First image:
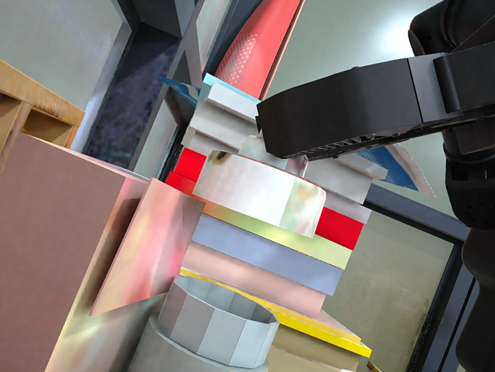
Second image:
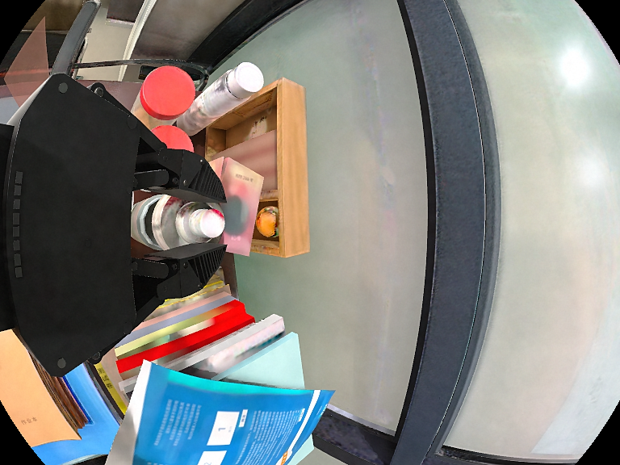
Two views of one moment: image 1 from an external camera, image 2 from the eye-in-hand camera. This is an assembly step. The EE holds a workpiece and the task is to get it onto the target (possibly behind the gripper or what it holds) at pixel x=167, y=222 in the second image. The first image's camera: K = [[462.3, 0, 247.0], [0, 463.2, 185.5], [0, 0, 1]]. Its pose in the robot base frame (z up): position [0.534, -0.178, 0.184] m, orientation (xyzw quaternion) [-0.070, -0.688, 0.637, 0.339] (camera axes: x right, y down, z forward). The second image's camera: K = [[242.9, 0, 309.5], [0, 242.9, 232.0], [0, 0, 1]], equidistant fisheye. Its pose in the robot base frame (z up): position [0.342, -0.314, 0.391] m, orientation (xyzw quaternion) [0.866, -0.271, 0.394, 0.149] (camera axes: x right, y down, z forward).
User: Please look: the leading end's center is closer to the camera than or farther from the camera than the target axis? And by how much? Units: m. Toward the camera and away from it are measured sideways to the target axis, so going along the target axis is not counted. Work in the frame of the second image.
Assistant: 0.0036 m farther
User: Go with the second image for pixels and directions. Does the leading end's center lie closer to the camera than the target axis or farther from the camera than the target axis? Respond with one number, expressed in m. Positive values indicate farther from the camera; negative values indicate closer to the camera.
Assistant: 0.0036
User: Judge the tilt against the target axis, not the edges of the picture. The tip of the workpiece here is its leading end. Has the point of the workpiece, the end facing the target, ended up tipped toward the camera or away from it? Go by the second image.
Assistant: Toward the camera
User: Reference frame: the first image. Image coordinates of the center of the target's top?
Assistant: (226, 298)
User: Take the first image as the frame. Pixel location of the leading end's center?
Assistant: (252, 215)
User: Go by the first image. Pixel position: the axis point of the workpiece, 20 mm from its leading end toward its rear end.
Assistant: (266, 176)
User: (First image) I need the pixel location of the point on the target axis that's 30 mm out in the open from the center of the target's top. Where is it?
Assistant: (250, 240)
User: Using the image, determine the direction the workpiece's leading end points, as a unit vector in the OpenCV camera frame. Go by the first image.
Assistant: [-0.35, 0.94, -0.04]
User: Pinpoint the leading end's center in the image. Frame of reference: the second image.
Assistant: (184, 222)
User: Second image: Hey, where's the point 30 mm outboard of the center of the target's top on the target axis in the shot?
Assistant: (176, 222)
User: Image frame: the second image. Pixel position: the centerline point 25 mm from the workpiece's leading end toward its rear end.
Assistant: (195, 222)
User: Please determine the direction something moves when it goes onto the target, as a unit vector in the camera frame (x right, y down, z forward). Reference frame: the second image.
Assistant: [-0.76, -0.04, 0.65]
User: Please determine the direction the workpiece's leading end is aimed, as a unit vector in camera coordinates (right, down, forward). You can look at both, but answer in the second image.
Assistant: [-0.78, -0.04, 0.62]
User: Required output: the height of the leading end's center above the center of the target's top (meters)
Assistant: 0.0414
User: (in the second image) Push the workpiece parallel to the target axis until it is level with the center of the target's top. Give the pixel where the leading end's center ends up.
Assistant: (171, 222)
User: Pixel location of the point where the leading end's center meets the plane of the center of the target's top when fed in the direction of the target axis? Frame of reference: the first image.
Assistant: (219, 296)
